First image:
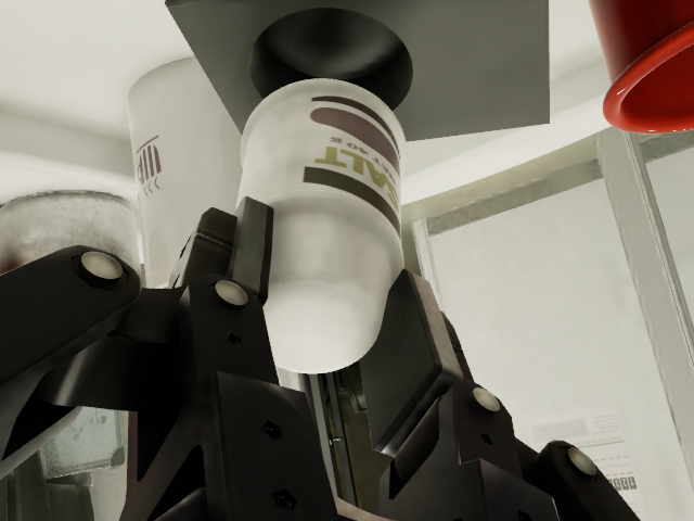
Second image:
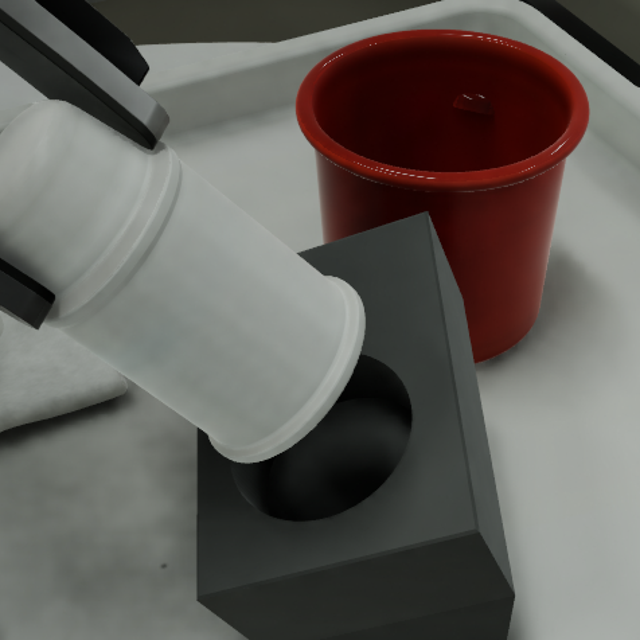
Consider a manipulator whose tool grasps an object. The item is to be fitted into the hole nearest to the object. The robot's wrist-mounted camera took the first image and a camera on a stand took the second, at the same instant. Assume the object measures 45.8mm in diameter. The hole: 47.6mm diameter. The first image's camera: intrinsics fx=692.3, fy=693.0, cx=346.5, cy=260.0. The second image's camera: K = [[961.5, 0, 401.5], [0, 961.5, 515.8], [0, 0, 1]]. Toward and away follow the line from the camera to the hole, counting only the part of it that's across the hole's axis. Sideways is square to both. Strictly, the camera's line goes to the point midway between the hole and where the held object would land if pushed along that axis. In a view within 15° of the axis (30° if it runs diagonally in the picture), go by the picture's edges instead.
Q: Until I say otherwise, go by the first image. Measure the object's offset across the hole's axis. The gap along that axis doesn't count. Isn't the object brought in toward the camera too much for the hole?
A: No
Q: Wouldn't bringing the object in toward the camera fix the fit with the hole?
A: Yes
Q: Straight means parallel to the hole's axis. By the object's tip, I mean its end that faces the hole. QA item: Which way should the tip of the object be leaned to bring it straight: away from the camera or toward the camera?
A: The tip should be leaned 21° toward the camera.
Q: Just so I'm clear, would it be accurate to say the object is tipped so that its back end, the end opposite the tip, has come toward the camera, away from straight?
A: Yes
